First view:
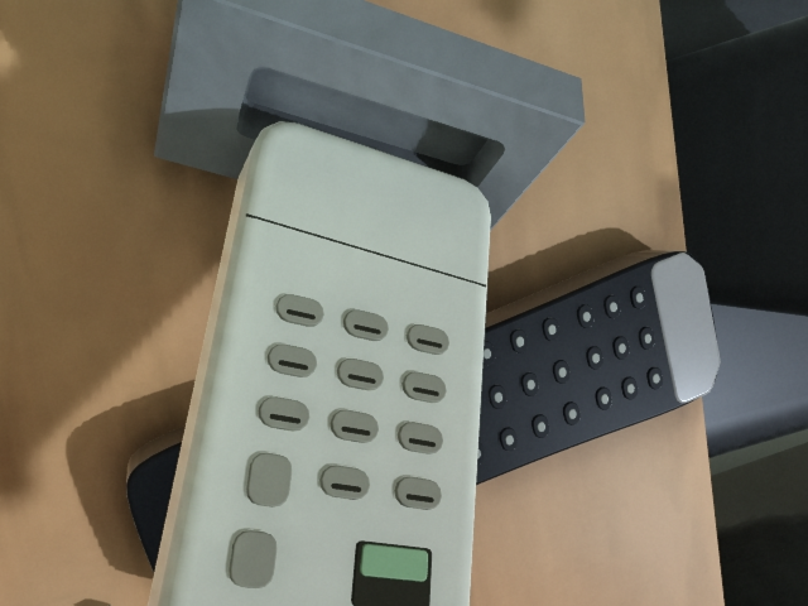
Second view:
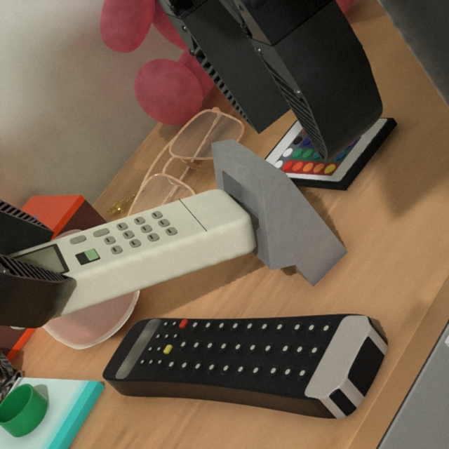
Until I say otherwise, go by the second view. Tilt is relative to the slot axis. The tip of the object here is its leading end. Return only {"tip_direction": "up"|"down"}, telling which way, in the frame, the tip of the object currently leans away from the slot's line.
{"tip_direction": "up"}
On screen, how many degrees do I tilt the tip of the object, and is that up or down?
5°, down
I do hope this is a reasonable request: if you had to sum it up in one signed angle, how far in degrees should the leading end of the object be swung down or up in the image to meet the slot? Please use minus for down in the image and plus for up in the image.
-5°
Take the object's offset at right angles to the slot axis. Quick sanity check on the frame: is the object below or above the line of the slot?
Below
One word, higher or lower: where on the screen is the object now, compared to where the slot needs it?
lower
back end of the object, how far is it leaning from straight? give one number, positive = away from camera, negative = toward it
+2°
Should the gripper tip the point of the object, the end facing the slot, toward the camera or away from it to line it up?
Away from it
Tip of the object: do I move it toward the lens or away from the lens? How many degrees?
Away from the lens, 2°
